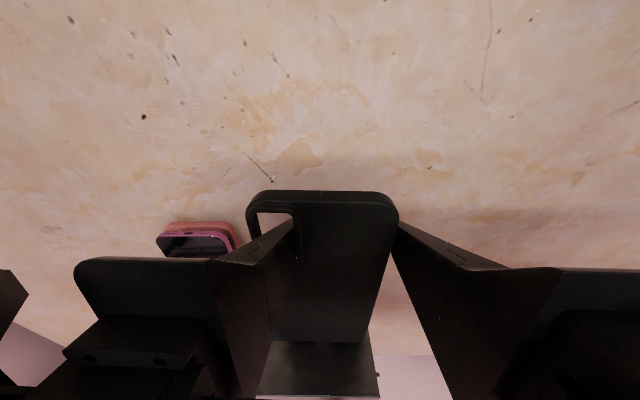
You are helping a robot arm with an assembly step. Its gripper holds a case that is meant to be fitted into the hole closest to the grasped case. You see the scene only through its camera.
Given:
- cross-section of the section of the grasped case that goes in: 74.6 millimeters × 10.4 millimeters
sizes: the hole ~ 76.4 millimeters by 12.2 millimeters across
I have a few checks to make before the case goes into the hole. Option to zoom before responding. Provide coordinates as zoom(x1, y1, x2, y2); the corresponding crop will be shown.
zoom(210, 140, 470, 400)
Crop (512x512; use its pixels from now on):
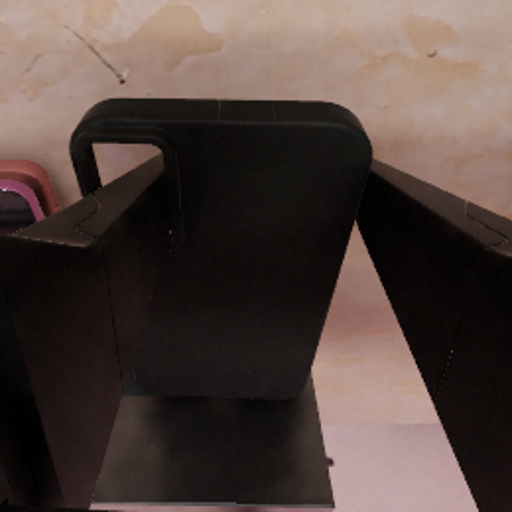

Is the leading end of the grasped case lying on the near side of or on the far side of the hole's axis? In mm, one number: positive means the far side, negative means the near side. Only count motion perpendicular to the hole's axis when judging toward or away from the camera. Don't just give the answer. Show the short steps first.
Leading end at [219, 384], hole at [171, 381]
Gap along the axis ≈ 5.0 mm
Pushed straight in, it lands at [220, 389]
Its miss has a component of 20.0 px to the near side
Scale that way ≈ 2.42 px/mm
Offset = 20.0 / 2.42 = 8.3 mm
=> -8.3

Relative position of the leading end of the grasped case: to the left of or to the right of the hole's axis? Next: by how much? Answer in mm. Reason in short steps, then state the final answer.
Leading end at [219, 384], hole at [171, 381]
Gap along the axis ≈ 5.0 mm
Pushed straight in, it lands at [220, 389]
Its miss has a component of 47.5 px right
Scale that way ≈ 2.16 px/mm
Offset = 47.5 / 2.16 = 22.0 mm
=> right, 22.0 mm

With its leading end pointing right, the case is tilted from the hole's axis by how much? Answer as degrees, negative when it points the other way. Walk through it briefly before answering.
Leading end at [219, 384]
50 mm back along its center line: [219, 327]
If it were straight, that would be at [216, 328]
The difference has a component of 3.4 px right
At about 2.61 px/mm, that's 3.4 / 2.61 = 1.3 mm
Its tail end leans asin(1.3 / 50) = 1° that way, so its leading end points left
=> -1

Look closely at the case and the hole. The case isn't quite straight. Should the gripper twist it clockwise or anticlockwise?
anticlockwise
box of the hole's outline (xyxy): [88, 366, 252, 397]
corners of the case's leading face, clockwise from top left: [156, 368], [285, 375], [287, 401], [152, 394]
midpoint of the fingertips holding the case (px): [254, 169]
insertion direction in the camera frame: [0.03, 0.83, 0.56]
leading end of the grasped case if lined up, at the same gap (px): [170, 376]
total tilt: 1°
